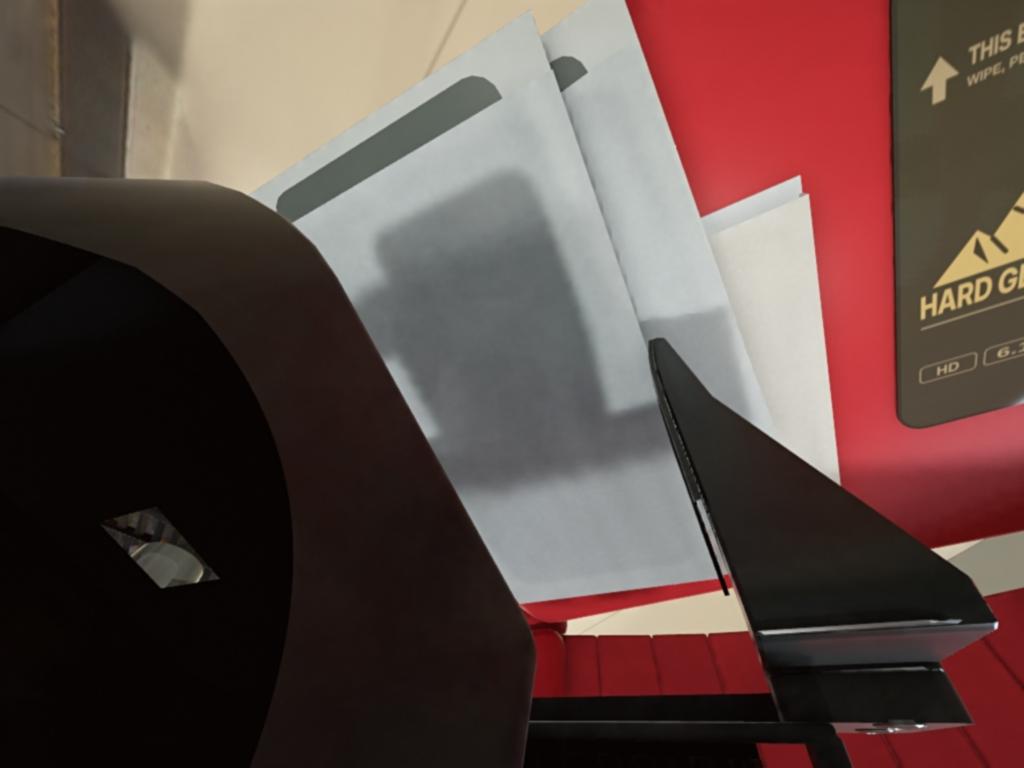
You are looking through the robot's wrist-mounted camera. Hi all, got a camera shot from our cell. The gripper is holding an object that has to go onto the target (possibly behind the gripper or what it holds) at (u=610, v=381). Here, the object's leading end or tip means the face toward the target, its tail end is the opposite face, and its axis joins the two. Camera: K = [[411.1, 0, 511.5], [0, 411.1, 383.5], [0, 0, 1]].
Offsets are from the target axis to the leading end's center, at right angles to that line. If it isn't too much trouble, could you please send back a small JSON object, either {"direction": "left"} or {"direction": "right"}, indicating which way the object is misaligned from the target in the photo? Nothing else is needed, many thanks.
{"direction": "left"}
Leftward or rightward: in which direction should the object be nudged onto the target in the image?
Rightward
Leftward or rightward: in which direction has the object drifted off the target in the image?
Leftward
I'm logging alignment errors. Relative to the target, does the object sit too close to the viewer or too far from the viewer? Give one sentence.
It sits too far from the viewer.
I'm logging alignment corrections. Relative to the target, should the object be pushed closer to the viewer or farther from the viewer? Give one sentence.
It should be pushed closer to the viewer.
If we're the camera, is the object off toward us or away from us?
away from us
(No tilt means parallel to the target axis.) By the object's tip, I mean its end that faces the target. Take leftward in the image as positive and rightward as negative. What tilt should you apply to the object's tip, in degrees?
4°
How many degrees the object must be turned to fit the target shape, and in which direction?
6° counterclockwise
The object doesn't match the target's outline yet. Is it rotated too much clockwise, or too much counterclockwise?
It's rotated too much clockwise.
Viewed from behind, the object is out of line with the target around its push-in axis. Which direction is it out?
Clockwise
